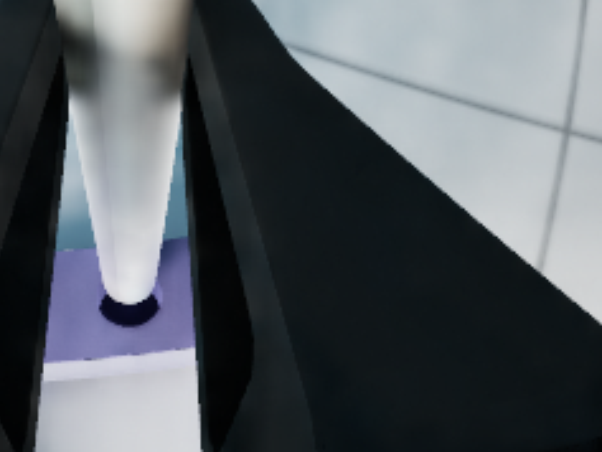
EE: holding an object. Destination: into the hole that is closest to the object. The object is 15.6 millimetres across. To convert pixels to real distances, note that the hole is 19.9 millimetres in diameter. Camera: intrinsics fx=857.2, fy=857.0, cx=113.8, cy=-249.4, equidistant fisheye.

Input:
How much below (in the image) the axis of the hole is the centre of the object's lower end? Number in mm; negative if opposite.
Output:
-5.4

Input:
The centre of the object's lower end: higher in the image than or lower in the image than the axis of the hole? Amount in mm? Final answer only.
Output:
higher, 5.4 mm

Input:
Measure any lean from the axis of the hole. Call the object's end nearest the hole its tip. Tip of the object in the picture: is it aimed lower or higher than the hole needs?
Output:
higher

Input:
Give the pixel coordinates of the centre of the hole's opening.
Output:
[128, 296]

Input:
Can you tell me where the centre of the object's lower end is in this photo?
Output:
[129, 279]

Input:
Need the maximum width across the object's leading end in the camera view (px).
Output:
52 px

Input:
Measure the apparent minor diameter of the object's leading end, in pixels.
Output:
47 px

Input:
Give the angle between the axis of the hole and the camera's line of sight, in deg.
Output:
12°

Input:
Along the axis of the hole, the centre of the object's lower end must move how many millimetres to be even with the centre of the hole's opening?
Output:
Can't tell exactly from nearly end-on: roughly 0 to 19 mm. A side view would settle it.

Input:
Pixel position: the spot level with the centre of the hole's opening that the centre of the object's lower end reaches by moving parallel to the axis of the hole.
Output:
[129, 280]

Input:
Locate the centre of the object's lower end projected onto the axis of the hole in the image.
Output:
[128, 296]

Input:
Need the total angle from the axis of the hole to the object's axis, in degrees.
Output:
4°
